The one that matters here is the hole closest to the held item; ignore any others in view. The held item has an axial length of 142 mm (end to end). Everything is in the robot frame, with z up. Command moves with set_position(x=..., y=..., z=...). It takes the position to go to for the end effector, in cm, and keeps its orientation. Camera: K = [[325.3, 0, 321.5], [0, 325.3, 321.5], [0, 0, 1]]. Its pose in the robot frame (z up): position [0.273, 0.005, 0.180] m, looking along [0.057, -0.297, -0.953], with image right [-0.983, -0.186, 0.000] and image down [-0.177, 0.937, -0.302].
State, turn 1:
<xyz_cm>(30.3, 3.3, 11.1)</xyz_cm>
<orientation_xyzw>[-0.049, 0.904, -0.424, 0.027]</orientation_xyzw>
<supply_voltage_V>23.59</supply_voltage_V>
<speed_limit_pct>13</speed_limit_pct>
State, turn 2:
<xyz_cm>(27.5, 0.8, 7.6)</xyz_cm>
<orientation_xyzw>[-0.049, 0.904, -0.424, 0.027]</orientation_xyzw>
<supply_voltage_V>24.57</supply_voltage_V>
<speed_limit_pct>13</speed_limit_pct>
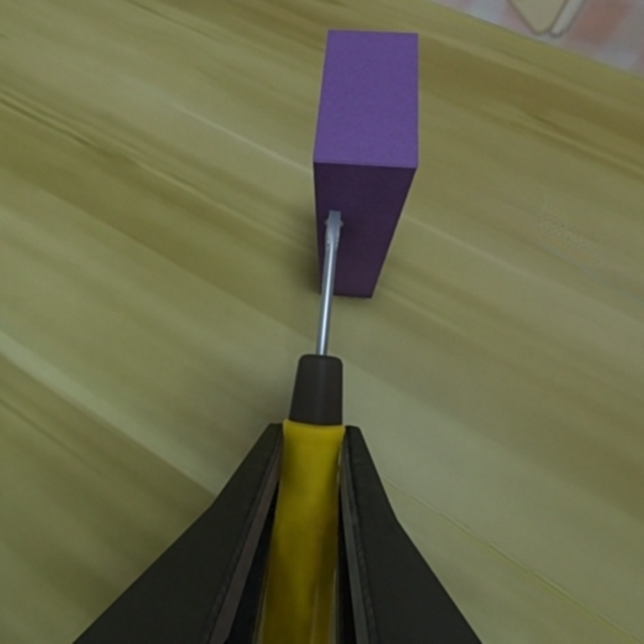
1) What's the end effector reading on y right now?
0.8 cm

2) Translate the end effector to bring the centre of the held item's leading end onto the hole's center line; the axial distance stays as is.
set_position(x=27.5, y=0.8, z=6.9)

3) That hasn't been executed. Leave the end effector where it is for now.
set_position(x=27.5, y=0.8, z=7.6)
